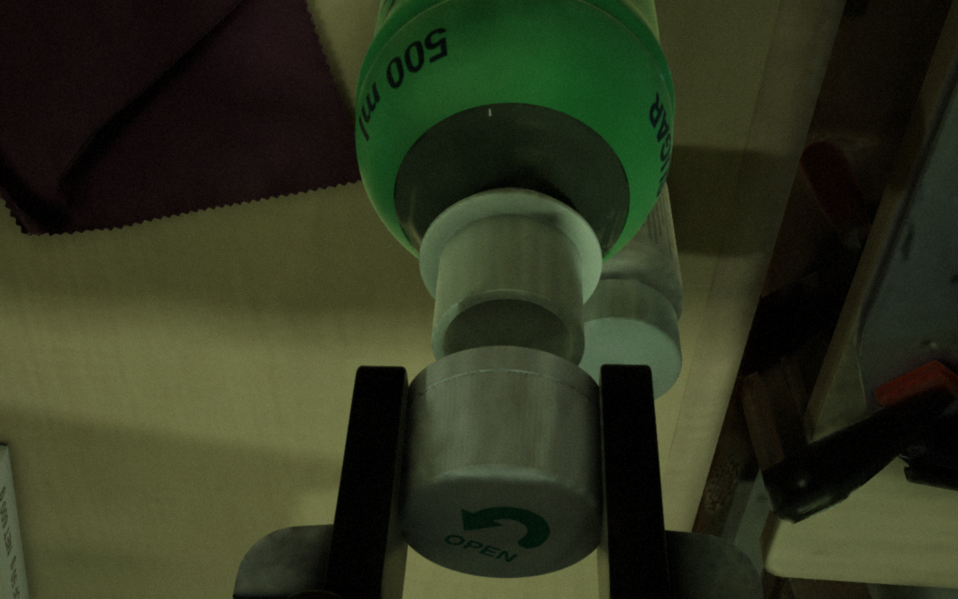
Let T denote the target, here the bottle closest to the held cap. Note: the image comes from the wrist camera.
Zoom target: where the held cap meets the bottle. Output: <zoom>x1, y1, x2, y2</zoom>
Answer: <zoom>350, 150, 750, 550</zoom>
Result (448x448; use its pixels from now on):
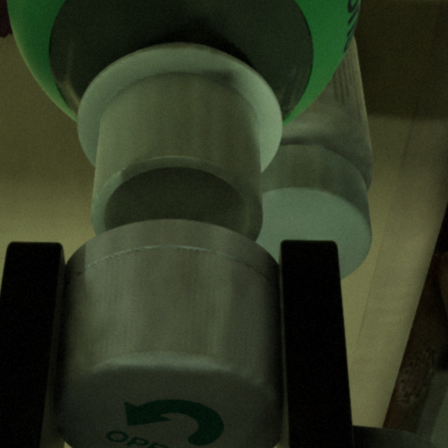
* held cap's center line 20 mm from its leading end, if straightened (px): (169, 413)
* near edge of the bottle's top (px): (178, 156)
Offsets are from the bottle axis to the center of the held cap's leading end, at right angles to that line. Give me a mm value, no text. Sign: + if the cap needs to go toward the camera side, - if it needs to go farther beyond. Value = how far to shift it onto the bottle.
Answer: -2
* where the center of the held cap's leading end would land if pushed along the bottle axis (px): (175, 212)
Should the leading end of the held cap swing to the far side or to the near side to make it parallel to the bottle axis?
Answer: far side
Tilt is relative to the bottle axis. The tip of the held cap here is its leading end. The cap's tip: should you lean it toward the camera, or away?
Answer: away
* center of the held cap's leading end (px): (173, 290)
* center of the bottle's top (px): (176, 220)
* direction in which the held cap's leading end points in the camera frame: [0.04, -0.73, 0.68]
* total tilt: 4°
